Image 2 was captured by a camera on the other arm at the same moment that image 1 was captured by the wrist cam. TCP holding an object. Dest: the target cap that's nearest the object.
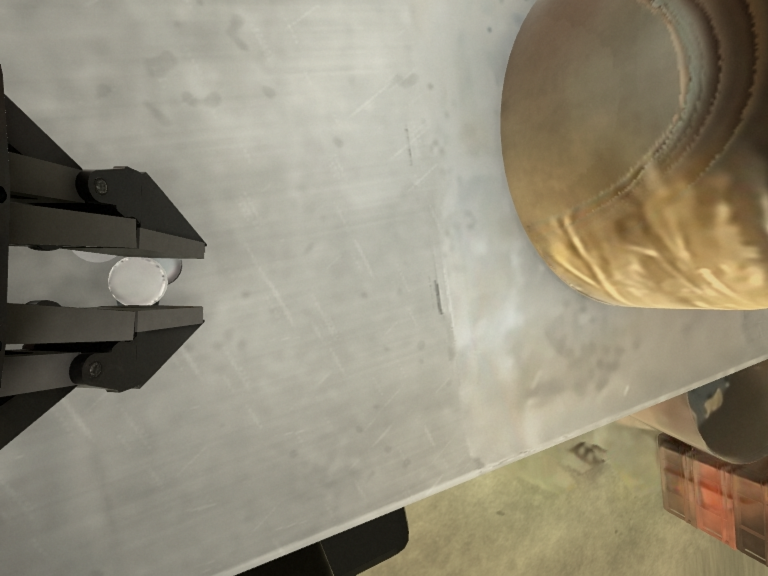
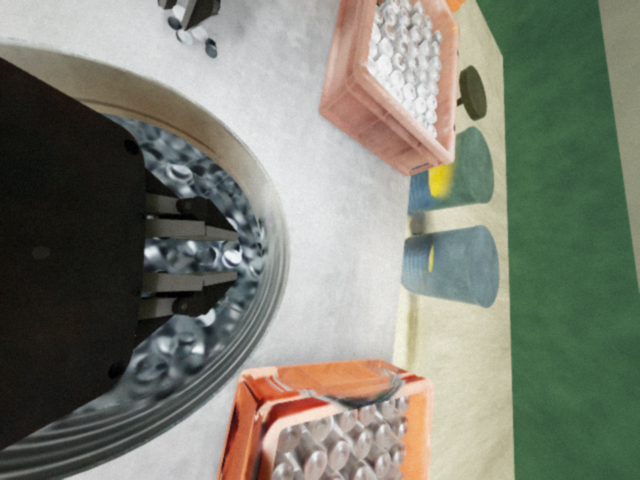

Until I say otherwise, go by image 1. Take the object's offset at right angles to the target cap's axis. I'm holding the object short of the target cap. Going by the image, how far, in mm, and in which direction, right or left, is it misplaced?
4 mm, left
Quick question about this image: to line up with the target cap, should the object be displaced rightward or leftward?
It should be displaced rightward.
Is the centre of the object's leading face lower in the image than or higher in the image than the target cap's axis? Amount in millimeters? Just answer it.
lower, 6 mm
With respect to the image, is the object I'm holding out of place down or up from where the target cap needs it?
down
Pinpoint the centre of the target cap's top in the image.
(157, 264)
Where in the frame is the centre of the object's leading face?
(139, 281)
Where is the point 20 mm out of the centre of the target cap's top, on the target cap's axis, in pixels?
(151, 265)
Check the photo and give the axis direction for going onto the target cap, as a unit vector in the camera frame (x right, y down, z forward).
[-0.38, -0.06, 0.92]
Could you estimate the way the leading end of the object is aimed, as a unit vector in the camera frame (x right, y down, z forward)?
[-0.31, -0.04, 0.95]
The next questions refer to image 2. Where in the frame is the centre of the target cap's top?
(184, 36)
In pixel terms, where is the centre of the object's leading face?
(181, 14)
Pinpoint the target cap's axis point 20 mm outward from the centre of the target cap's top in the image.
(185, 23)
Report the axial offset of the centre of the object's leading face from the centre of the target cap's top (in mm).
23 mm
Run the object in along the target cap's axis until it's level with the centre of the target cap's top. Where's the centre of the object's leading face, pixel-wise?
(181, 30)
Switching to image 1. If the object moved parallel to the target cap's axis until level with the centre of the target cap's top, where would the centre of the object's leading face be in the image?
(147, 278)
